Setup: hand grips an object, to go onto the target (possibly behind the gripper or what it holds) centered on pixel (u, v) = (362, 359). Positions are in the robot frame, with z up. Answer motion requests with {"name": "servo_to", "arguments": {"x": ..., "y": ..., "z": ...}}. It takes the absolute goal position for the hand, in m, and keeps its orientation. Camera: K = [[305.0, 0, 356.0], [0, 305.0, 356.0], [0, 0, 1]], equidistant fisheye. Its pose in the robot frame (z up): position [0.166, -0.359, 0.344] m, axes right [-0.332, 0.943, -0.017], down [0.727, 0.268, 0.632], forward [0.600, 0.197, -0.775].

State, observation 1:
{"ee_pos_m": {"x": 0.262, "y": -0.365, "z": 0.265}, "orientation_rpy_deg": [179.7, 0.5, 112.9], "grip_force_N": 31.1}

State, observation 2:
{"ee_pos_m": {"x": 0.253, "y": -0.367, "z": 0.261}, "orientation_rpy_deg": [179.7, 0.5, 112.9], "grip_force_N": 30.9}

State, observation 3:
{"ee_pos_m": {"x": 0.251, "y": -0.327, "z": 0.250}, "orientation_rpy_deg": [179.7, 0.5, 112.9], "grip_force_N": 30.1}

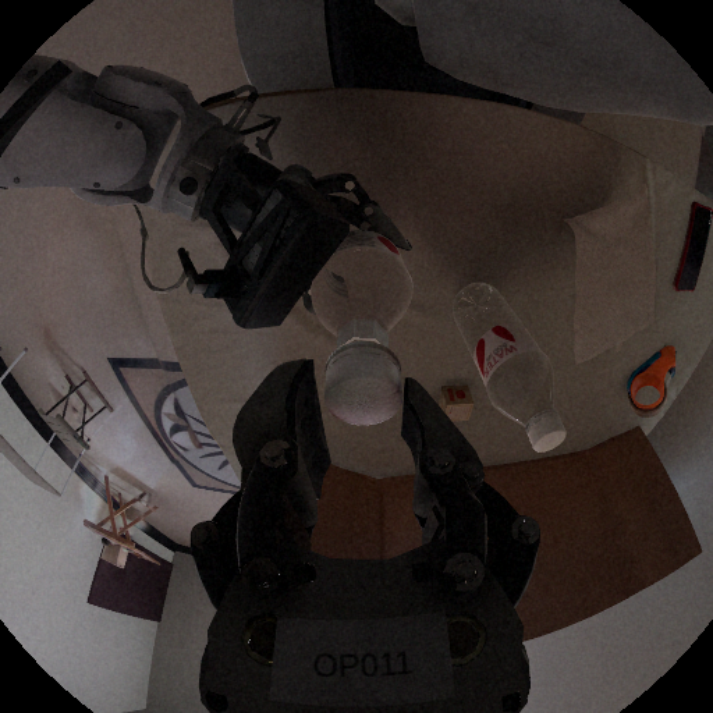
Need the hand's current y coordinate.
-0.327 m
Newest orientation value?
[179.7, 0.5, 112.9]
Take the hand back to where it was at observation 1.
{"name": "servo_to", "arguments": {"x": 0.262, "y": -0.365, "z": 0.265}}
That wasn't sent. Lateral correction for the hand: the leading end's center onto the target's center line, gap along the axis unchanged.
{"name": "servo_to", "arguments": {"x": 0.256, "y": -0.326, "z": 0.250}}
